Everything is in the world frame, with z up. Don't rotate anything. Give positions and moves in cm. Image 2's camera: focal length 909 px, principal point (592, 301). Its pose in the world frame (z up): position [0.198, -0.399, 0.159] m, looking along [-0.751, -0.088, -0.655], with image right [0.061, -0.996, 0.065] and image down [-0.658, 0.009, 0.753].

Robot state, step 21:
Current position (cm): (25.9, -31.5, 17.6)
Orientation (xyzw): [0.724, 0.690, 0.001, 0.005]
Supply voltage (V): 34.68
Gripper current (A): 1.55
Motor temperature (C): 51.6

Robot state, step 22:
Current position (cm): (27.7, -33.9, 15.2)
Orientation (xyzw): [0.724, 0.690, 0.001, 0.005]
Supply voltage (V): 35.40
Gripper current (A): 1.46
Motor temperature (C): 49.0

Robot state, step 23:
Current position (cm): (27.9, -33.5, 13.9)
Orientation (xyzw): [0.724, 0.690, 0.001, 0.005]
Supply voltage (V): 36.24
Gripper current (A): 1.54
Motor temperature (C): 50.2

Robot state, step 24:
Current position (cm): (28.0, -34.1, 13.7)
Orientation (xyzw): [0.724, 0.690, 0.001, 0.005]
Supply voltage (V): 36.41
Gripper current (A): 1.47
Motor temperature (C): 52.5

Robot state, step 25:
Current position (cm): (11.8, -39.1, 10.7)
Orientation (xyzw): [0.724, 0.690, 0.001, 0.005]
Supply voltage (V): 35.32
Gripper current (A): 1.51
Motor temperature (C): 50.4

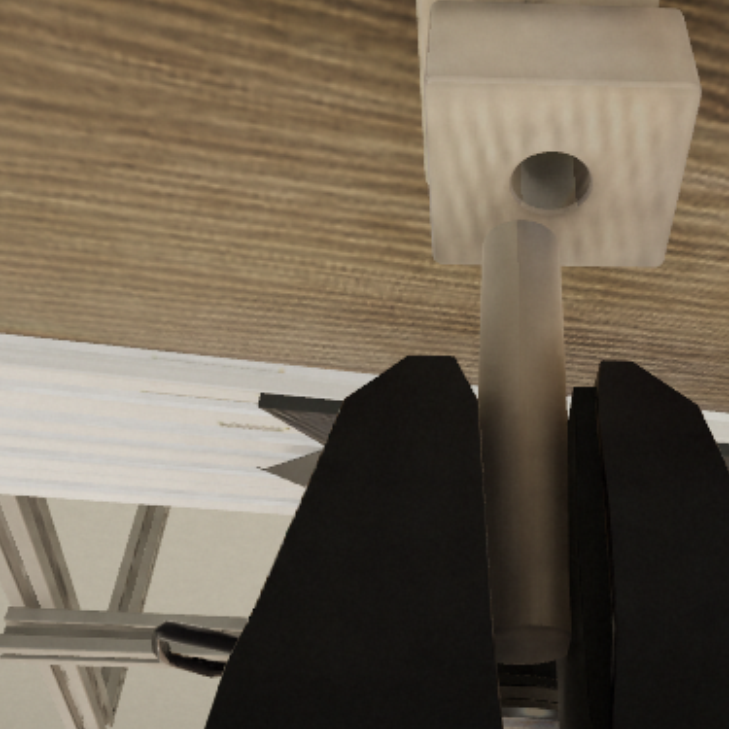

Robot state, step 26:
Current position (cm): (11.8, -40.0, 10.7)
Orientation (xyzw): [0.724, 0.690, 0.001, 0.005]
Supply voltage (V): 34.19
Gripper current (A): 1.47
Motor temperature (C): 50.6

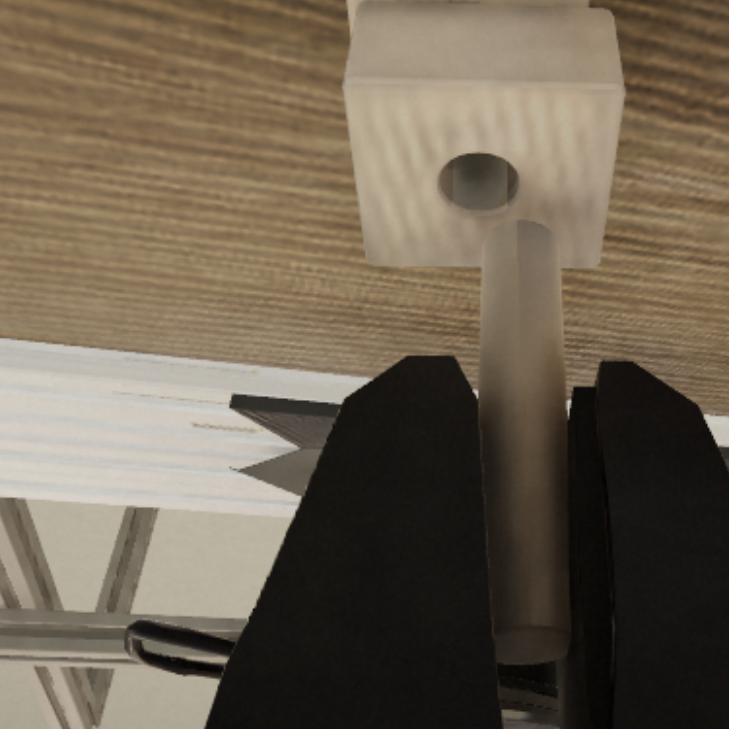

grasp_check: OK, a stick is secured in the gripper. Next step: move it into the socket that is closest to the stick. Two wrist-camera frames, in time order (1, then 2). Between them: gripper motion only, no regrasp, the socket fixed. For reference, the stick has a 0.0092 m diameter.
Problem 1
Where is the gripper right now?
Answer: (11.8, -40.0, 10.7)
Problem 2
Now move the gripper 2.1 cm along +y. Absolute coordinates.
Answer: (11.8, -37.9, 10.7)
